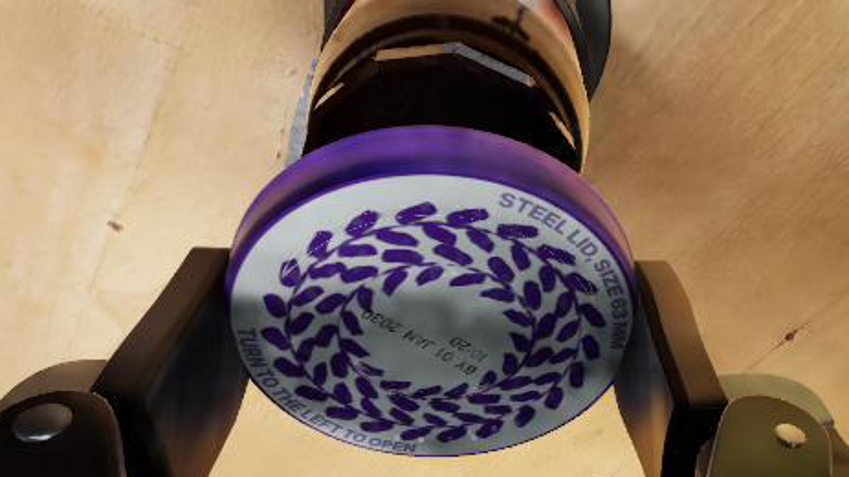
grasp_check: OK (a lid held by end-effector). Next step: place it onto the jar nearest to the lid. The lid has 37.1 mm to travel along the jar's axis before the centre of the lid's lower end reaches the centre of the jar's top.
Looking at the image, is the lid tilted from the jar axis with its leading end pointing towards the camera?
yes
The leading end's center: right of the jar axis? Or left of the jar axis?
right
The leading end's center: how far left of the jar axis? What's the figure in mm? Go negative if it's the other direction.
-2.6
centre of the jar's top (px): (439, 198)
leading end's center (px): (437, 305)
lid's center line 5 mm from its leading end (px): (437, 326)
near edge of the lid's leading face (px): (468, 125)
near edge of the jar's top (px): (460, 53)
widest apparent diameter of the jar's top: 284 px
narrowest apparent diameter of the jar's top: 252 px
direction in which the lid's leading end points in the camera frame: [-0.05, -0.71, 0.70]
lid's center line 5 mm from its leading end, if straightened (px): (435, 323)
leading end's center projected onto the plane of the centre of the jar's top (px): (451, 202)
